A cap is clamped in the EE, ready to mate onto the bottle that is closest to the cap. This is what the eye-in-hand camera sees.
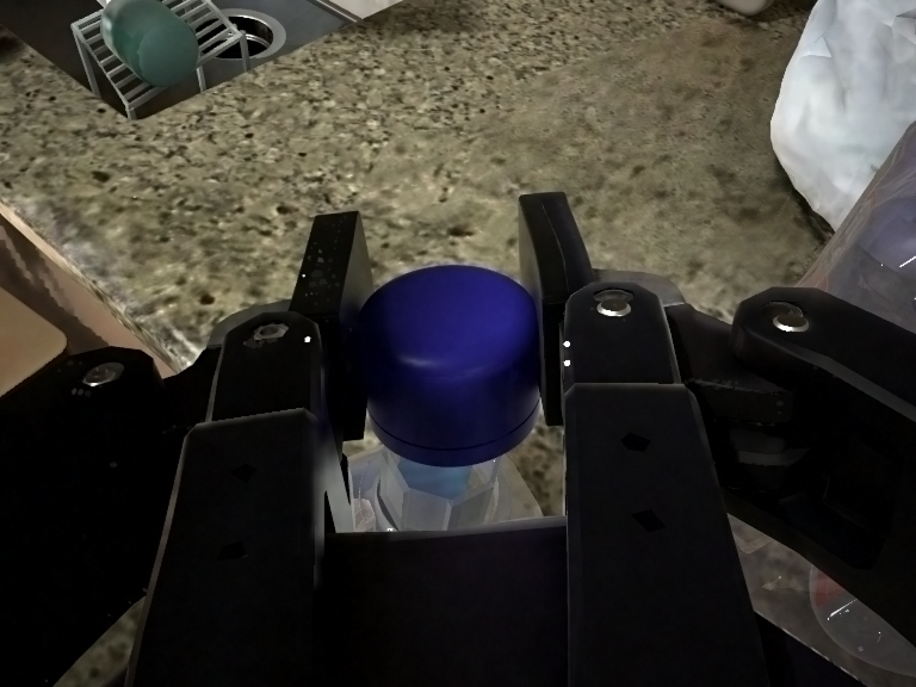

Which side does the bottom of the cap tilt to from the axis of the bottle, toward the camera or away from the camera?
Toward
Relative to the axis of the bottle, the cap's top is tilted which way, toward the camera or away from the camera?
Away
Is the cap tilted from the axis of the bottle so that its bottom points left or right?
Right
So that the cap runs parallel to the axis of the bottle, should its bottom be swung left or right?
Left
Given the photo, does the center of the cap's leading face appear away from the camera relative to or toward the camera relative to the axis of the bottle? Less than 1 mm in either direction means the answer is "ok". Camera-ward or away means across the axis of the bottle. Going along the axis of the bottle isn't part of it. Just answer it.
Toward
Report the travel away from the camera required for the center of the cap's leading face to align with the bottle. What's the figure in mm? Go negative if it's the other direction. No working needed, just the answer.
2
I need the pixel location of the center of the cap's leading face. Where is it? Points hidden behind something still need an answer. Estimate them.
[454, 404]
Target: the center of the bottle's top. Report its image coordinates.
[444, 449]
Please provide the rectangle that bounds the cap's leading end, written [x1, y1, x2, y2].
[368, 351, 540, 468]
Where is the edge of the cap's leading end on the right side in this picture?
[540, 407]
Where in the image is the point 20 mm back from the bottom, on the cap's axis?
[446, 308]
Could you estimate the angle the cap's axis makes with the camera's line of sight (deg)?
47°
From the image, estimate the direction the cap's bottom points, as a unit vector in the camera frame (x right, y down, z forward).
[0.06, 0.79, 0.61]
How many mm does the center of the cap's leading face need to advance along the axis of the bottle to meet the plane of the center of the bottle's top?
19 mm
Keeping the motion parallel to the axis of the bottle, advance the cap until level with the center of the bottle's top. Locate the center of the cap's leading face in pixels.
[444, 459]
